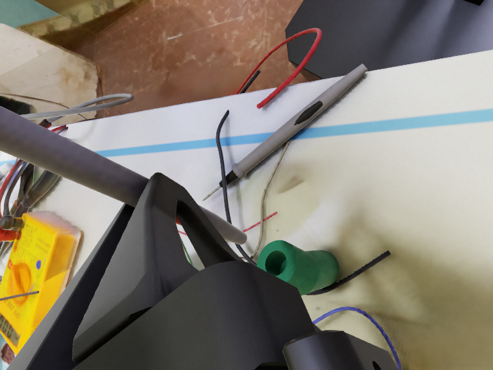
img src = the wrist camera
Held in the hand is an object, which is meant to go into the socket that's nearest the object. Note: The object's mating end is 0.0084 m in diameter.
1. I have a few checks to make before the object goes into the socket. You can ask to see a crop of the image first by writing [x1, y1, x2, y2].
[190, 180, 350, 340]
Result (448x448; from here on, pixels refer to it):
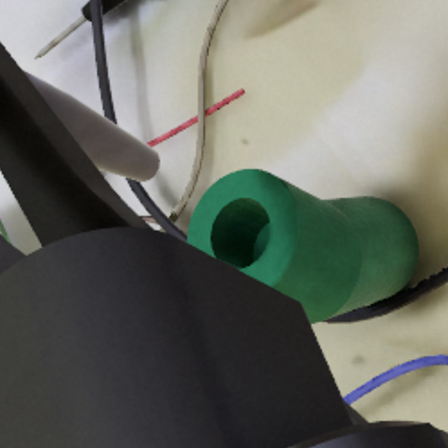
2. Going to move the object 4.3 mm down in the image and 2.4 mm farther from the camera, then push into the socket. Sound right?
No. Tilt the object's rear end 4 degrees farther from the camera, pivoting on its leading end. Then make that move, and push it straight in.
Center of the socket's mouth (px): [239, 232]
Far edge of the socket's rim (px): [213, 221]
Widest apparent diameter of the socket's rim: 72 px
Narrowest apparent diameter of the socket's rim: 58 px
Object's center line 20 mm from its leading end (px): [73, 132]
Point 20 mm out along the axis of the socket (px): [179, 206]
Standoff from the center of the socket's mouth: 35.1 mm
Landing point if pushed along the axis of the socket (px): [257, 216]
